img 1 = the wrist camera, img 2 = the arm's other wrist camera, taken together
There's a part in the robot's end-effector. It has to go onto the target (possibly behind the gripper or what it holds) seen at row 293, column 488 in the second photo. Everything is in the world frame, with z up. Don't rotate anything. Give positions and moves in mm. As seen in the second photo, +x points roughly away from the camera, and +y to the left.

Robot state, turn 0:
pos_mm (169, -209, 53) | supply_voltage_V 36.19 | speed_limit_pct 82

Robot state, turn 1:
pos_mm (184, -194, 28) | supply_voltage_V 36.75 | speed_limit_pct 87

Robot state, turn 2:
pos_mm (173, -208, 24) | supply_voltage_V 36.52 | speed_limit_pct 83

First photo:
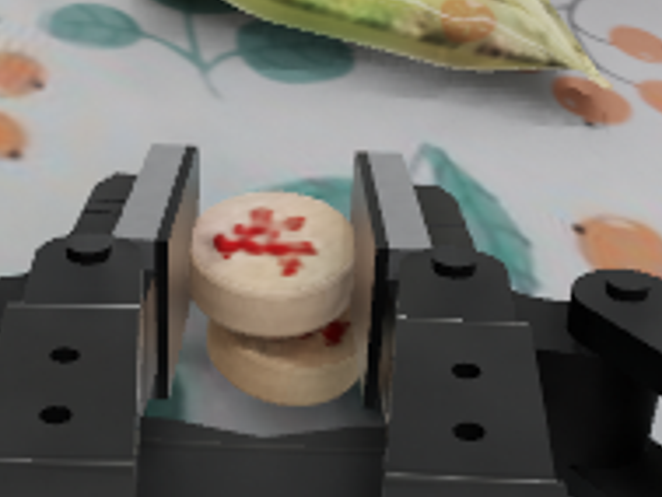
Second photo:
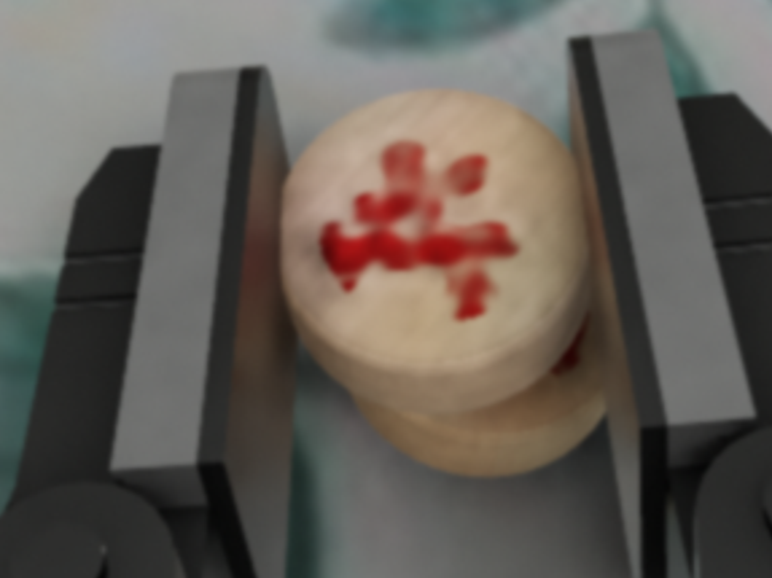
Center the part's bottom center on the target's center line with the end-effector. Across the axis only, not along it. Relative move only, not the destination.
(1, -4, 0)

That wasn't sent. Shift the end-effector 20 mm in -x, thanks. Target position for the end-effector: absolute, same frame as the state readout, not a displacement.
(153, -208, 24)

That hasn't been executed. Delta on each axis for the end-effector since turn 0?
(4, 1, -29)

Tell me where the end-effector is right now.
(173, -208, 24)
